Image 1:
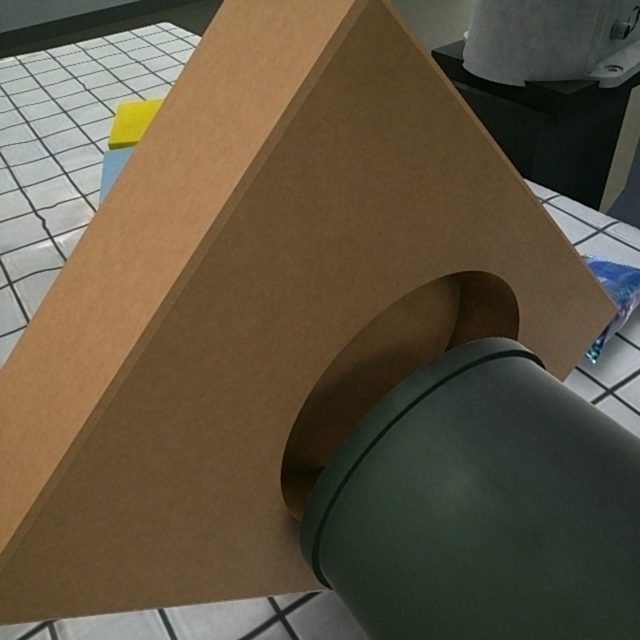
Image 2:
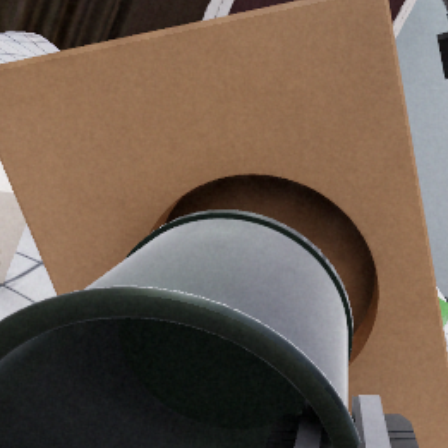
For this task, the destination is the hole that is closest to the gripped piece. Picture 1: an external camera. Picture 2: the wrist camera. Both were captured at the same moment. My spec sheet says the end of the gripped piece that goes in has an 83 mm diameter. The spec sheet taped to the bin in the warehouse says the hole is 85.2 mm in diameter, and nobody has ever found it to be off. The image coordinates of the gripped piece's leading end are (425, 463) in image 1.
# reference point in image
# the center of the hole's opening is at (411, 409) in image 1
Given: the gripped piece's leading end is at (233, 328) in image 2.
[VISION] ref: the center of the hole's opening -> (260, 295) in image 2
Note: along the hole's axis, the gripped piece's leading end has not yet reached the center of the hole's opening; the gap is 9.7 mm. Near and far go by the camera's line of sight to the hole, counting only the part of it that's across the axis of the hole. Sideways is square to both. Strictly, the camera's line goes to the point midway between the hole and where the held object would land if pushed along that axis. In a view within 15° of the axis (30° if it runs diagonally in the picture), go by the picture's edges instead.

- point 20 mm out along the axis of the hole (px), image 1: (464, 456)
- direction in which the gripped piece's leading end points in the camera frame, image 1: [-0.56, -0.52, 0.64]
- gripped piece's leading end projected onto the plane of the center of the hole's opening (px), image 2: (237, 318)
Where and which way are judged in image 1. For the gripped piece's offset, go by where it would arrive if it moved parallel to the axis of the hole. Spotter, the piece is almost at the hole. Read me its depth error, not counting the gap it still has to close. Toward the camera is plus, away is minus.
-8.8 mm
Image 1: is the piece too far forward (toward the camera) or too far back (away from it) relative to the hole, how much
too far back, 8.8 mm
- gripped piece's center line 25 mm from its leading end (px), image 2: (220, 357)
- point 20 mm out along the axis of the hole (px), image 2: (253, 315)
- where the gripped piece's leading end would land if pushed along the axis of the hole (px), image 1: (402, 441)
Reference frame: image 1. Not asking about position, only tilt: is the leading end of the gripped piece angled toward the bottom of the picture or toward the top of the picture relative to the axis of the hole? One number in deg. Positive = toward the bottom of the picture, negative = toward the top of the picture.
-1
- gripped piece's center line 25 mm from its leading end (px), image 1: (492, 531)
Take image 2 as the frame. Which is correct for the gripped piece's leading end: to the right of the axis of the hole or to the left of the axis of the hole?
left
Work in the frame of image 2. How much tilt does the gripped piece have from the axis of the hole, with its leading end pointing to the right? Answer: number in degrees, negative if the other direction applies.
1
